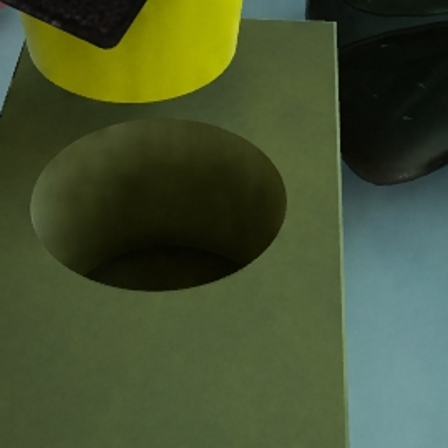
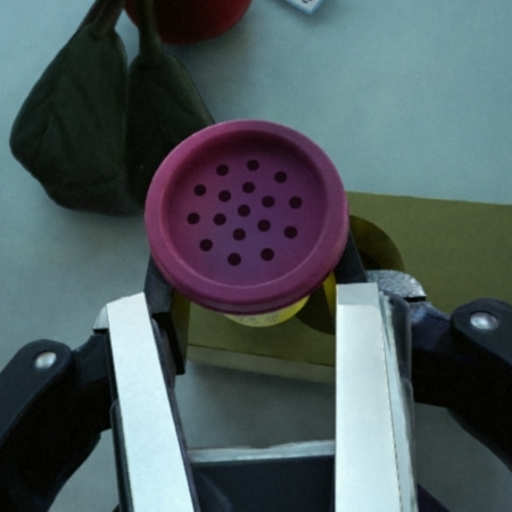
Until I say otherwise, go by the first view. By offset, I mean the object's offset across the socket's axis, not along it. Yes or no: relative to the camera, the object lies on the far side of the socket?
Yes

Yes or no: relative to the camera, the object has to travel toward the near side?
Yes

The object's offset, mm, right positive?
-3 mm
